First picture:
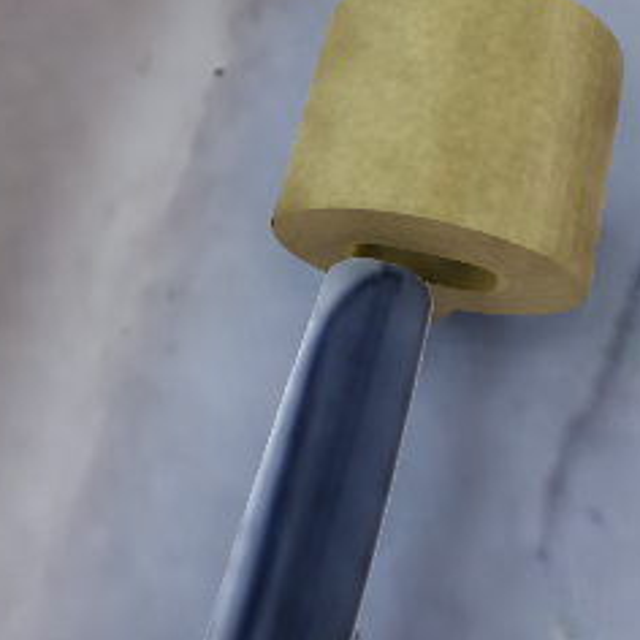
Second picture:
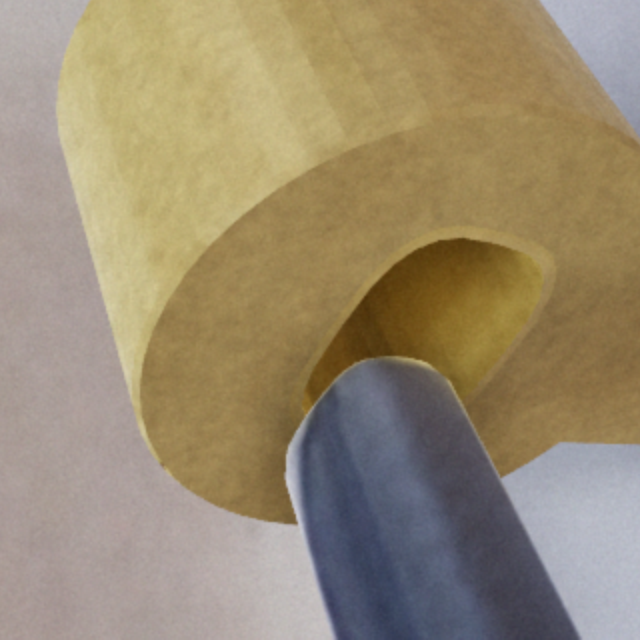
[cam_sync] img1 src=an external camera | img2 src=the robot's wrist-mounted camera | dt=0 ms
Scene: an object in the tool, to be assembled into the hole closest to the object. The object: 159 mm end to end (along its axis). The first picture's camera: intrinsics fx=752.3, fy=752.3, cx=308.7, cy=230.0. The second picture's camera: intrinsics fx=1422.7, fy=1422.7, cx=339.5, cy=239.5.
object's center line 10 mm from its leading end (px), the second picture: x=404, y=525
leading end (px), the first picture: x=387, y=264
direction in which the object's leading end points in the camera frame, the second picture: [-0.31, -0.71, 0.64]
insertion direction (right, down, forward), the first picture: [0.25, -0.93, 0.27]
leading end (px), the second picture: x=350, y=393
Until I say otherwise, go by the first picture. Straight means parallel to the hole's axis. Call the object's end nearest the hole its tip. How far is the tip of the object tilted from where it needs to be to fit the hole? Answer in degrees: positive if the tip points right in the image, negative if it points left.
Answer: +3°
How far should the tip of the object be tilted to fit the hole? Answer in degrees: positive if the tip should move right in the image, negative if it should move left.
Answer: -3°
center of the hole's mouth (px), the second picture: x=422, y=344
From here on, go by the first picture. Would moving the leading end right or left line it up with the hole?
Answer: right
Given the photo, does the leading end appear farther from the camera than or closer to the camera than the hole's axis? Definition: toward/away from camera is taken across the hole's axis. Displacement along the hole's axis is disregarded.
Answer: closer
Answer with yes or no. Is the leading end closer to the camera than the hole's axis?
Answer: yes
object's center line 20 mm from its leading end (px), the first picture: x=336, y=439
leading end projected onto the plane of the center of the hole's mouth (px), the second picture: x=343, y=376
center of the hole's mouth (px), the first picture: x=422, y=268
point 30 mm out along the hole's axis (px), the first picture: x=363, y=533
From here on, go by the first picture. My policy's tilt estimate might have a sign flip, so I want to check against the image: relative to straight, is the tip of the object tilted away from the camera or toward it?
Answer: The tip is tilted toward the camera.
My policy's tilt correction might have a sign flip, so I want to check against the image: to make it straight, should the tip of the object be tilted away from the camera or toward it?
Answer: The tip should be tilted away from the camera.
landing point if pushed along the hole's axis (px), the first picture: x=390, y=252
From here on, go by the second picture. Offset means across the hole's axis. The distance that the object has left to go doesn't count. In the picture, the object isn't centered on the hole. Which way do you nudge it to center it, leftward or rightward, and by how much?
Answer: Rightward, 5 mm
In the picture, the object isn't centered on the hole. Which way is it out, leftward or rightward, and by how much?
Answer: Leftward, 5 mm
